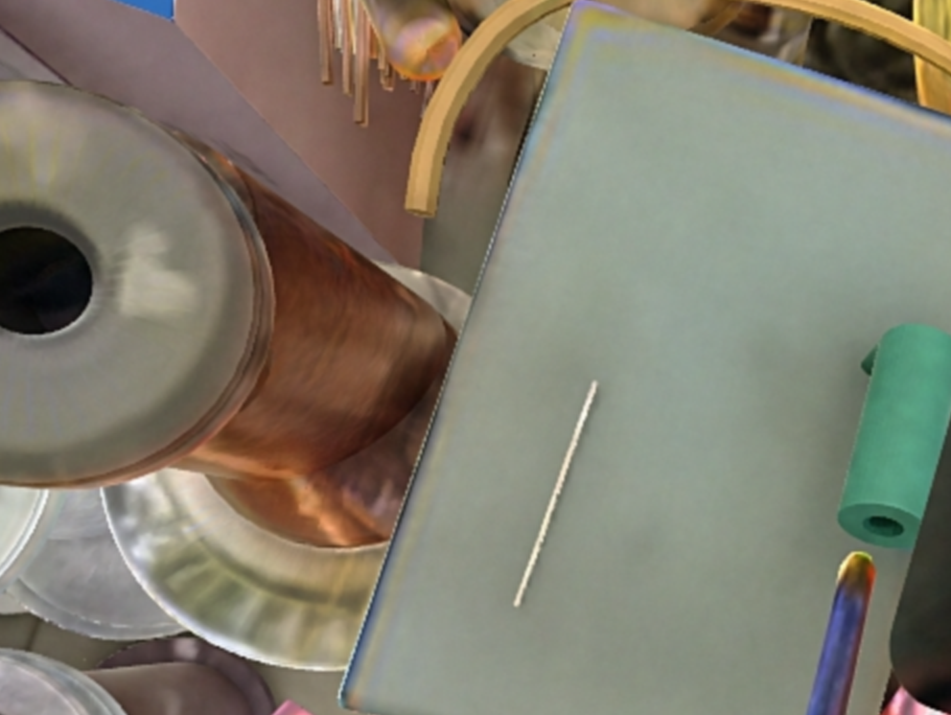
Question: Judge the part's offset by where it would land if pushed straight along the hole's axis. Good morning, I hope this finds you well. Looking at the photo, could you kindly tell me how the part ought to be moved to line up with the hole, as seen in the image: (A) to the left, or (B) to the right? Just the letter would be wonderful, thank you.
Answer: B
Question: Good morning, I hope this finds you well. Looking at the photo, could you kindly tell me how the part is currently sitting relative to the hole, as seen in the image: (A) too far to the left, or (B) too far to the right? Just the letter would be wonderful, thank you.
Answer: A
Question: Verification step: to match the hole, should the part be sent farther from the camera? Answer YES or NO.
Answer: NO
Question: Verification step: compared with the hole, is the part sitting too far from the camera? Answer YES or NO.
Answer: YES
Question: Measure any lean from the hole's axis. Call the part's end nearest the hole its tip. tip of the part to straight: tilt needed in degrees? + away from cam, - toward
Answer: -7.8°
